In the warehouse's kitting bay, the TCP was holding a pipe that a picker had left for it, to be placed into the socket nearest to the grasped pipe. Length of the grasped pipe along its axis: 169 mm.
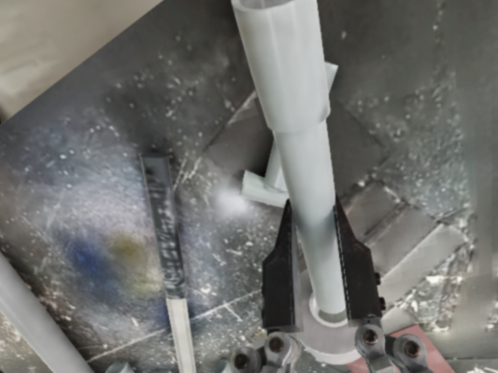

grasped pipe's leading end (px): [331, 300]
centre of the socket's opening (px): [332, 303]
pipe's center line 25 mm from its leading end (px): [327, 278]
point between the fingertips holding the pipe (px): [311, 196]
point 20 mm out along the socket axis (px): [330, 295]
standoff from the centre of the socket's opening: 1.2 cm
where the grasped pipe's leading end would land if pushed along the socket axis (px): [332, 305]
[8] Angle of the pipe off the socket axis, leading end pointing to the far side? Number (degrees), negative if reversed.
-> -15
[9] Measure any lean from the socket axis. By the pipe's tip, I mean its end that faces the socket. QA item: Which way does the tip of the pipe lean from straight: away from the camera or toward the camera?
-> The tip leans 15° toward the camera.
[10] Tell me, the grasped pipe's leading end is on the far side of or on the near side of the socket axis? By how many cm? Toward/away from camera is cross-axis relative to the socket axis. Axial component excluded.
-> 0.1 cm to the near side
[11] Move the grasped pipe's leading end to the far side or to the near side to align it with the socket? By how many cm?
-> 0.1 cm to the far side
